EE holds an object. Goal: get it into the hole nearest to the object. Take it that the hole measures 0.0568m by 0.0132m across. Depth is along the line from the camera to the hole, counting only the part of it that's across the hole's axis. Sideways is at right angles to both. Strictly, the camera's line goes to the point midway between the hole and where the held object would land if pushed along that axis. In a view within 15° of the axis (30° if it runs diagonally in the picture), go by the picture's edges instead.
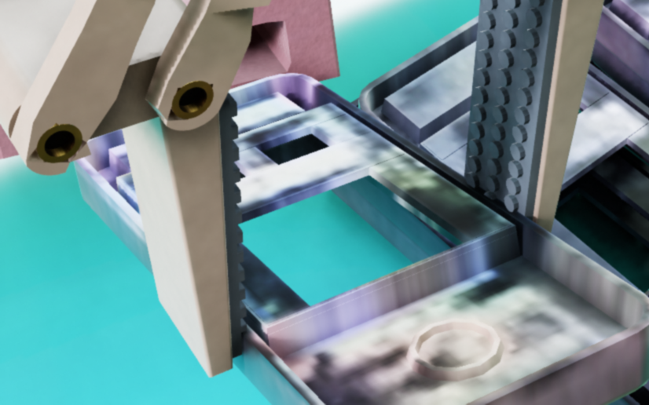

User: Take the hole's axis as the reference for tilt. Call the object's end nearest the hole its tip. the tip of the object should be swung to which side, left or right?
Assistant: right

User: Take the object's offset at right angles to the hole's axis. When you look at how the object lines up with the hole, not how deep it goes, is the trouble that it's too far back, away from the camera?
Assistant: Yes
